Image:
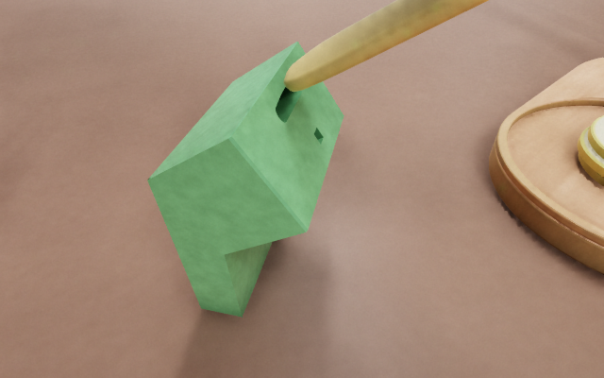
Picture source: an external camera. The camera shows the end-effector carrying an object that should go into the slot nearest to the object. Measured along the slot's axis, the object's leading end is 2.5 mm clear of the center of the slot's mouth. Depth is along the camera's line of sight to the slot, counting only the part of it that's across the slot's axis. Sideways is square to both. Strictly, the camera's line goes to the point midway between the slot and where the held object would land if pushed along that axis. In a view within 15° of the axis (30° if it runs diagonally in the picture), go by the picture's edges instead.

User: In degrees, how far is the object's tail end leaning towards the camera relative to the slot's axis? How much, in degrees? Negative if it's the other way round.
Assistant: 11
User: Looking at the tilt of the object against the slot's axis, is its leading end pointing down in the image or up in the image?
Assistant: Up
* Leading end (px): [290, 74]
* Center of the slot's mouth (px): [291, 94]
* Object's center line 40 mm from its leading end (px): [422, 5]
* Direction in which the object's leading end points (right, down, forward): [-0.73, 0.17, 0.66]
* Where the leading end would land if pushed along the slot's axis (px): [284, 78]
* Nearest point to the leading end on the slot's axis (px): [297, 91]
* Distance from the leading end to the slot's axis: 5.1 mm
